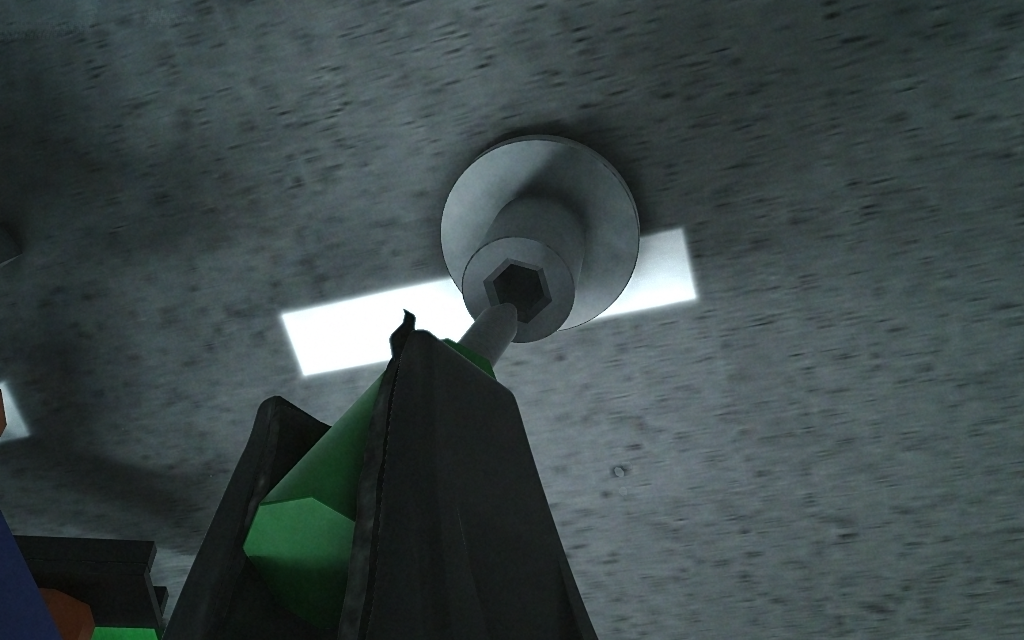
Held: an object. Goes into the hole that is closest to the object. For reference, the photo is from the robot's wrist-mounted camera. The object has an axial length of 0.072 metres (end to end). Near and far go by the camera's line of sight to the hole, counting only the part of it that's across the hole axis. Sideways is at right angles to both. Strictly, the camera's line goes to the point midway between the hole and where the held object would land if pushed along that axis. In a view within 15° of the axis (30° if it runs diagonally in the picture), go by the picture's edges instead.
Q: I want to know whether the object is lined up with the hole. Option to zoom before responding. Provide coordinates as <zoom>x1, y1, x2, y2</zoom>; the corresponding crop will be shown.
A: <zoom>430, 210, 600, 380</zoom>
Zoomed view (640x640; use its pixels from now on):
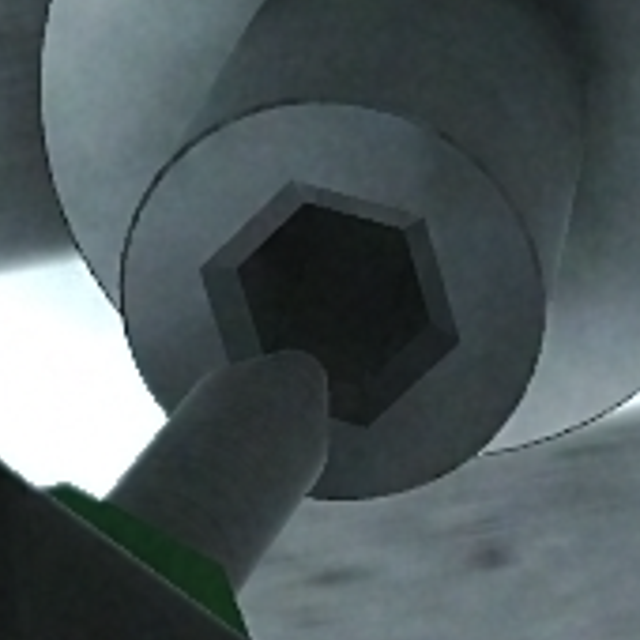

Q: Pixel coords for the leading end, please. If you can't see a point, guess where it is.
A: [297, 378]

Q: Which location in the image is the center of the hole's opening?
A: [330, 306]

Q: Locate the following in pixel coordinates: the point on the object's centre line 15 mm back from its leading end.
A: [201, 504]

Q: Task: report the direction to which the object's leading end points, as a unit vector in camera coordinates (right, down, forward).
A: [0.27, -0.37, 0.89]

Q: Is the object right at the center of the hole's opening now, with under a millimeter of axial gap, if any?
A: No

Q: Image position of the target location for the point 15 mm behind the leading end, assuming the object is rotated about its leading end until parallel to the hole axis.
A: [245, 505]

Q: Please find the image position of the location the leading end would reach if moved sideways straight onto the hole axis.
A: [294, 396]

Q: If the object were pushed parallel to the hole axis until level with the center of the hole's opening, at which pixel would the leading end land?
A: [333, 289]

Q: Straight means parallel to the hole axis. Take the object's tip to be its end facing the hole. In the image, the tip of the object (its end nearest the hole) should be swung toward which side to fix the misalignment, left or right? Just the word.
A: left

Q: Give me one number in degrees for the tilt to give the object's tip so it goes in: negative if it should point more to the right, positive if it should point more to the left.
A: +7°

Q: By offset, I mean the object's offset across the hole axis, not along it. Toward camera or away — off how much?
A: 1 mm toward the camera.

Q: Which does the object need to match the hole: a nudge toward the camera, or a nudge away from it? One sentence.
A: It needs a nudge away from the camera.

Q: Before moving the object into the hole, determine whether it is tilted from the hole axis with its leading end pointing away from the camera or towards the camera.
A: Towards

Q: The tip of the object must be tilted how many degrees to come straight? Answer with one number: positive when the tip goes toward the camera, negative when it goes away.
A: -3°
